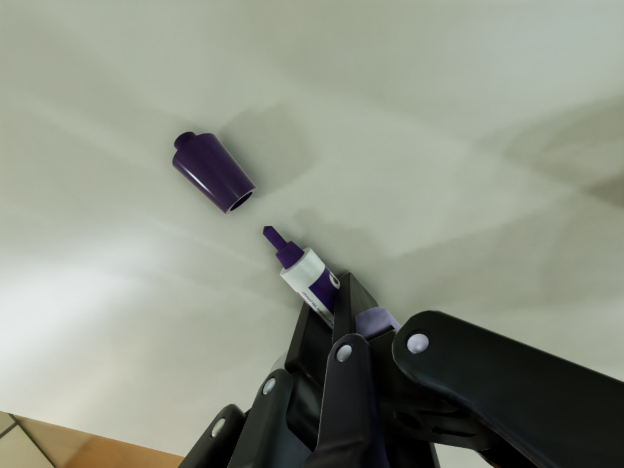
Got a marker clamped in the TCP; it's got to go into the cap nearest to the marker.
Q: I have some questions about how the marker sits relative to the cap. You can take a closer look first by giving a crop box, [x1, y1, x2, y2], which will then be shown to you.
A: [200, 160, 340, 300]
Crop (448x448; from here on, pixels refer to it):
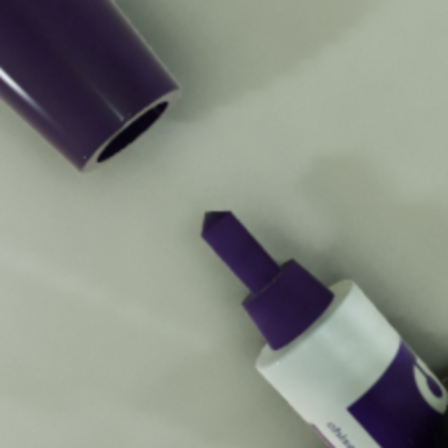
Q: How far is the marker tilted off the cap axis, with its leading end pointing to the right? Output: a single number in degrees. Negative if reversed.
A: 1
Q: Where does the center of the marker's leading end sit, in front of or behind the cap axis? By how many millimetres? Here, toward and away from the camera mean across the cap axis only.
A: 2 mm behind
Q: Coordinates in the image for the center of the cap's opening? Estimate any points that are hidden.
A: (133,131)
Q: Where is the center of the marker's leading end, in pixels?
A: (204,211)
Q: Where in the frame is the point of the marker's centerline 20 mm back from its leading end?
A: (307,326)
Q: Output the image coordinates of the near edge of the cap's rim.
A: (127,125)
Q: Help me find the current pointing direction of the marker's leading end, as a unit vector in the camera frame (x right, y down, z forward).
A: [-0.64, -0.75, -0.16]
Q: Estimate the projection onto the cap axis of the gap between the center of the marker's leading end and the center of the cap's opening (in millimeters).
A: 13
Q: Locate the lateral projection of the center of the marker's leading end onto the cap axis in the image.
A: (206,210)
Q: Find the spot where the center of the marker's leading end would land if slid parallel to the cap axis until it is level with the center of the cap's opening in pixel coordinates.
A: (133,134)
